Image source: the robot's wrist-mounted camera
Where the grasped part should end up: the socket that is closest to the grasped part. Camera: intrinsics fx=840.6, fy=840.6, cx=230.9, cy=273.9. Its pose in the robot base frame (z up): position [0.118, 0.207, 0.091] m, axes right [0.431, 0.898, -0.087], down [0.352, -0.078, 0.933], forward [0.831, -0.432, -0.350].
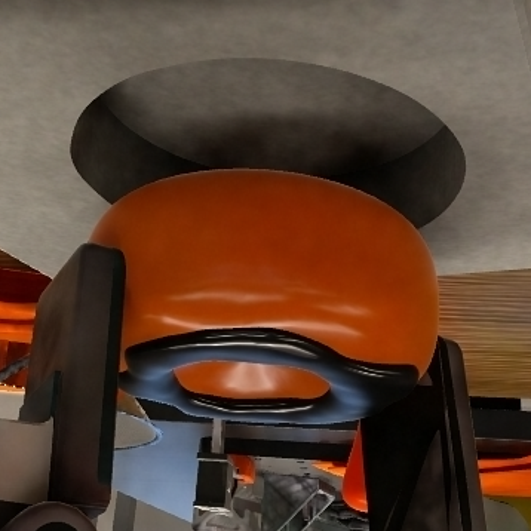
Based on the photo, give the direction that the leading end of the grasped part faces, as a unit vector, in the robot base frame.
[0.02, -0.02, -1.00]

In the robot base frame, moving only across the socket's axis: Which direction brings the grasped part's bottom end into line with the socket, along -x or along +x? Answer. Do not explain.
-x

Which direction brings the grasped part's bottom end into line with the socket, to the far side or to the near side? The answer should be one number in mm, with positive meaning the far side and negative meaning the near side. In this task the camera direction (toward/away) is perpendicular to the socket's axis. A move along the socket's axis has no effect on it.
-15.6

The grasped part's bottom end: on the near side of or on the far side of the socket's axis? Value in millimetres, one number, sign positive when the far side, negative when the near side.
+15.6

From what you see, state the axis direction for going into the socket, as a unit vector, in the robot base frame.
[0.00, 0.00, -1.00]

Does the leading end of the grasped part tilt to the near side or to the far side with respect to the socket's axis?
far side

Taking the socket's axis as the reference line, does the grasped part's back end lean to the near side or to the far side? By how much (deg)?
near side, 2°

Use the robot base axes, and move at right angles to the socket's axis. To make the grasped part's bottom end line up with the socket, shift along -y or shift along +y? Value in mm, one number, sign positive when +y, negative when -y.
+6.7
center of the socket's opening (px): [266, 177]
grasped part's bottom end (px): [261, 242]
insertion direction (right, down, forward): [0.09, -0.93, 0.35]
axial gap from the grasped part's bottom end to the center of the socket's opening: 4.6 mm
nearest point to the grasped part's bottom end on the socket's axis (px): [264, 203]
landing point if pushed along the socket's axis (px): [263, 218]
